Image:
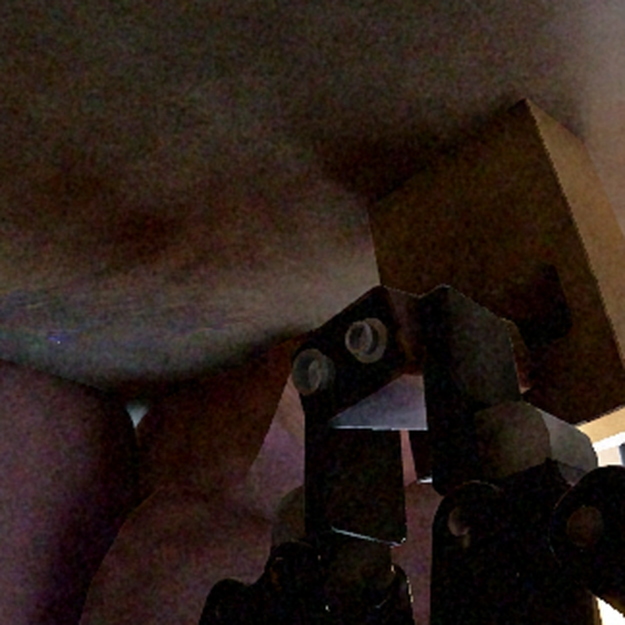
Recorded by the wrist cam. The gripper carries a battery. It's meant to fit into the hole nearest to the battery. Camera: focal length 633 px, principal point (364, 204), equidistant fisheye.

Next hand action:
Tilt the battery's back end 4° further from the camera, pivoting on its leading end. Turn it 8° clockwise, as seen from its back end. Move the battery 14 mm toward the top of the picture and 4 mm nearer to the camera. Then slide it straight in.
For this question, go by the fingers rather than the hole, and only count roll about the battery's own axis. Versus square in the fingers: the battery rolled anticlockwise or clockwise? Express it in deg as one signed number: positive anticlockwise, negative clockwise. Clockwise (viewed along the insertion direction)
5
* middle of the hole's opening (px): (514, 318)
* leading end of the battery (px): (482, 376)
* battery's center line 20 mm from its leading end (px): (429, 369)
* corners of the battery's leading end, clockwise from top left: (427, 370), (513, 315), (543, 381), (451, 433)
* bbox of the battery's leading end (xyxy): [427, 315, 543, 433]
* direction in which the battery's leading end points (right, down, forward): [0.67, 0.28, 0.69]
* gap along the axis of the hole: 2 mm
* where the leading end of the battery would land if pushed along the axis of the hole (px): (487, 377)
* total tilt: 4°
